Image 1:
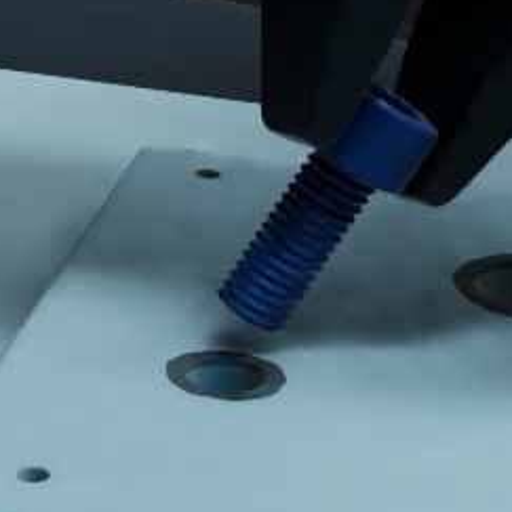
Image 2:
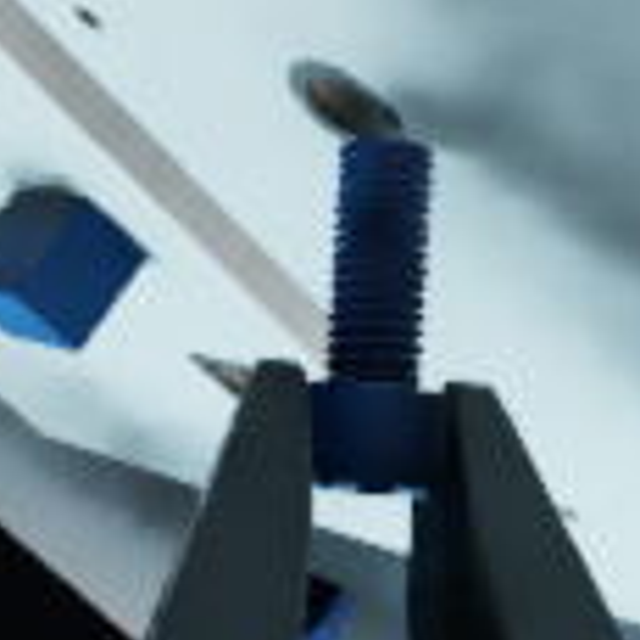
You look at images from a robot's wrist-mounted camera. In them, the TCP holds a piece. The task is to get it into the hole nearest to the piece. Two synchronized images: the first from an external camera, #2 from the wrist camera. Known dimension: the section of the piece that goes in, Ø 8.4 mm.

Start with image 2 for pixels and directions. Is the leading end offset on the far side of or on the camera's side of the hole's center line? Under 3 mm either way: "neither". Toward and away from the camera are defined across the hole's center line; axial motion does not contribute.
camera's side
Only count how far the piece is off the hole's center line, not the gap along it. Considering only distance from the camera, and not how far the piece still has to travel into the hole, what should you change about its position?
Move it farther from the camera
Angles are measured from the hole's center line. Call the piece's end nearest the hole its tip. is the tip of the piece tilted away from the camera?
no
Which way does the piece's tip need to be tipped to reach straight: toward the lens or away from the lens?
Away from the lens, by 6°.
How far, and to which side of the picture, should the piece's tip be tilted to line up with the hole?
29° to the right
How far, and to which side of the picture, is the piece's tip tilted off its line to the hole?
29° to the left
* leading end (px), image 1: (248, 312)
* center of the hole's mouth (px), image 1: (225, 374)
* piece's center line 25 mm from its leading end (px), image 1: (374, 126)
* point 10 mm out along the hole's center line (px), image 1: (232, 289)
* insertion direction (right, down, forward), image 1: [-0.12, 0.90, 0.42]
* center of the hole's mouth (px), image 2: (347, 109)
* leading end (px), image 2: (387, 150)
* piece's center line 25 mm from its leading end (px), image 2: (364, 449)
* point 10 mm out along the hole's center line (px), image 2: (287, 197)
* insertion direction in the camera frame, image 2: [0.55, -0.76, 0.36]
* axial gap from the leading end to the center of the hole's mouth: 4 mm
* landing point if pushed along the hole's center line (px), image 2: (411, 114)
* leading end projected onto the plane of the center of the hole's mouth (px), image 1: (245, 345)
